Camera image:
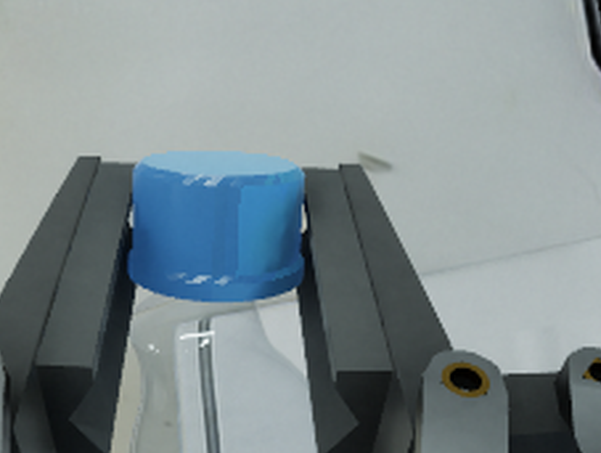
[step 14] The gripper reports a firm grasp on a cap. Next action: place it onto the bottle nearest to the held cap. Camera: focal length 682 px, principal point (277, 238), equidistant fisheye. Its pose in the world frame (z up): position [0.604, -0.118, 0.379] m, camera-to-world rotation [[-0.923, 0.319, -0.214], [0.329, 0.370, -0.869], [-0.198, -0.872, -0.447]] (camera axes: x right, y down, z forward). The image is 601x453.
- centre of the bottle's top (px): (189, 310)
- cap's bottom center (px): (215, 271)
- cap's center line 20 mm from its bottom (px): (219, 166)
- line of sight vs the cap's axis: 72°
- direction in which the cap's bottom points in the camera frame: [-0.05, 0.96, 0.26]
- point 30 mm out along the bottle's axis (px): (147, 170)
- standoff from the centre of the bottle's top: 8.1 mm
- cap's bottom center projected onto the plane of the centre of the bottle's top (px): (226, 307)
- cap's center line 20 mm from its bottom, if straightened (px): (188, 174)
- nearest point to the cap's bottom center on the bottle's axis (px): (178, 275)

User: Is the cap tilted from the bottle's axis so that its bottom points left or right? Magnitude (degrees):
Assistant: left, 17°

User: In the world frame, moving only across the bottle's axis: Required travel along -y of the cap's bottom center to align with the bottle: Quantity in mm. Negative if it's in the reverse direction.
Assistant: 3.4

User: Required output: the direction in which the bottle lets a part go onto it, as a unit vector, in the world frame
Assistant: [0.00, 0.00, -1.00]

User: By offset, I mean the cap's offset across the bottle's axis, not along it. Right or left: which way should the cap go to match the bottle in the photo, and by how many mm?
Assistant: Left, 6.9 mm

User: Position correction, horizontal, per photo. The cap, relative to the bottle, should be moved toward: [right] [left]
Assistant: Left

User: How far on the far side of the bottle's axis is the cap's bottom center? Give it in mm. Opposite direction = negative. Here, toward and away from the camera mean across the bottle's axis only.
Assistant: -2.8

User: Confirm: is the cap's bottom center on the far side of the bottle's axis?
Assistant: no

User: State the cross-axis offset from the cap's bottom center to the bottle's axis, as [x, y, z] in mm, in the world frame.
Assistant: [6.6, -3.4, 0.0]

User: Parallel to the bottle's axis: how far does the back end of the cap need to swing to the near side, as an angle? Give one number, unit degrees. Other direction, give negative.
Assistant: 8

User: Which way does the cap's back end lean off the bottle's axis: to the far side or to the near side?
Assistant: far side
